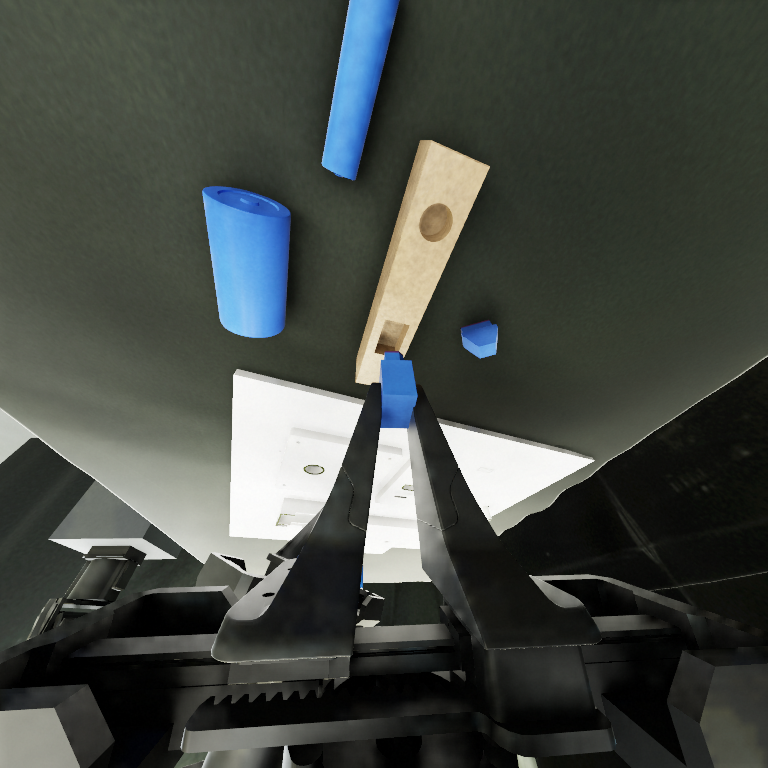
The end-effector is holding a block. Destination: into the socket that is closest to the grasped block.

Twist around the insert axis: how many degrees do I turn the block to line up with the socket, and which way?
13°, clockwise

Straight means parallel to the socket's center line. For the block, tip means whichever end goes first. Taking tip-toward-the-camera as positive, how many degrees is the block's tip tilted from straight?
3 degrees

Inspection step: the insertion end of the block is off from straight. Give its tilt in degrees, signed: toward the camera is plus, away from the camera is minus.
3°

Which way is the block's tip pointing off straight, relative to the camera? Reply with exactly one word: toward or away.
toward

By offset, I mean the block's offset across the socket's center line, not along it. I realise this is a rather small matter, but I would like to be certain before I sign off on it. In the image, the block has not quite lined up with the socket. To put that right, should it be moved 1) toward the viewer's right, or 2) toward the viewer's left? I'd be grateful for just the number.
1

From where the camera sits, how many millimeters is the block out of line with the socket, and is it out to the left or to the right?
0.9 mm, to the left

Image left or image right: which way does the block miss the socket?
Image left

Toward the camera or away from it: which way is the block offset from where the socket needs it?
Toward

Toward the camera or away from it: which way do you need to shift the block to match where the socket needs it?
Away
